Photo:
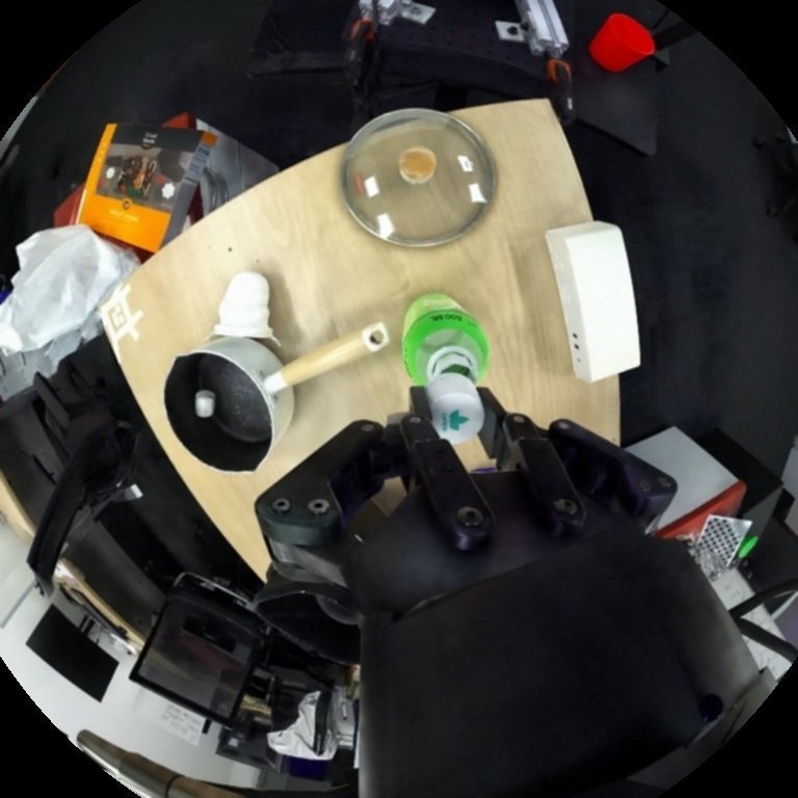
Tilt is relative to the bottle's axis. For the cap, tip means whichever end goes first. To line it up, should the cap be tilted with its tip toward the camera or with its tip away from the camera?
Tilt it 8.7° with its tip away from the camera.
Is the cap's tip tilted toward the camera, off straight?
Yes.
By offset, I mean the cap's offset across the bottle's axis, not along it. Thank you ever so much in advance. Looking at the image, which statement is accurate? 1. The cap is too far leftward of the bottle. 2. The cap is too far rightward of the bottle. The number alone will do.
1
